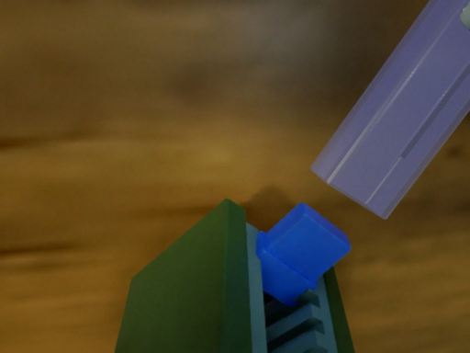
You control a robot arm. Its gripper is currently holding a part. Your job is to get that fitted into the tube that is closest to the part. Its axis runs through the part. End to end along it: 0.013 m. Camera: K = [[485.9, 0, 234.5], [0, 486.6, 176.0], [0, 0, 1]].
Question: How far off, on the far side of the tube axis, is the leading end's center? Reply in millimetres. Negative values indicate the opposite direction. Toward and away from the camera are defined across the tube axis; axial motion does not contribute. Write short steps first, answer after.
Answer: Leading end at (327, 224), tube at (347, 194)
Gap along the axis ≈ 5.4 mm
Pushed straight in, it lands at (351, 192)
Its miss has a component of 3.6 px to the far side
Scale that way ≈ 0.58 px/mm
Offset = 3.6 / 0.58 = 6.2 mm
Answer: 6.2
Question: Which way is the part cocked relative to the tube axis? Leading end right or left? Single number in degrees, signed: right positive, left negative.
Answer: 11
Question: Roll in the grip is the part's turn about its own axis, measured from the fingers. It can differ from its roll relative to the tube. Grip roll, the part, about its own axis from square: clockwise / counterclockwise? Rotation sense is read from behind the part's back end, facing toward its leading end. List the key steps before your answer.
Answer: Across its leading end, its midline runs from (302, 206) to (350, 242)
Square in the fingers, that would run from (303, 208) to (349, 239)
So it's rolled about 7° counterclockwise
Answer: Counterclockwise
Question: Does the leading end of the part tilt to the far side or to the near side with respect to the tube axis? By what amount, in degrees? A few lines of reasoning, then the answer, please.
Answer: Leading end at (327, 224)
10 mm back along its center line: (276, 270)
If it were straight, that would be at (284, 282)
The difference has a component of 3.0 px to the far side
At about 2.06 px/mm, that's 3.0 / 2.06 = 1.5 mm
Its back end leans asin(1.5 / 10) = 9° that way, so its leading end points to the near side
Answer: 9° to the near side
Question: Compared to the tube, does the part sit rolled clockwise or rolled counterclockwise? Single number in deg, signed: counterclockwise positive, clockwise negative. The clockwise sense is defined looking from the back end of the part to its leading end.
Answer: 8
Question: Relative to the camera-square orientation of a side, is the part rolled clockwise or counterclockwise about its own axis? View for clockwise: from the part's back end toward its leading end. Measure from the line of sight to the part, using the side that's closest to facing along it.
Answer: Clockwise
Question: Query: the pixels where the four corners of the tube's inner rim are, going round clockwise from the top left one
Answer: (312, 170), (365, 203), (382, 217), (327, 183)
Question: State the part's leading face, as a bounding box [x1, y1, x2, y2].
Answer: [300, 199, 354, 250]
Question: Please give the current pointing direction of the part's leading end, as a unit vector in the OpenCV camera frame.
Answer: [0.65, -0.67, -0.35]
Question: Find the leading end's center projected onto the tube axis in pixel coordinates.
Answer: (321, 229)
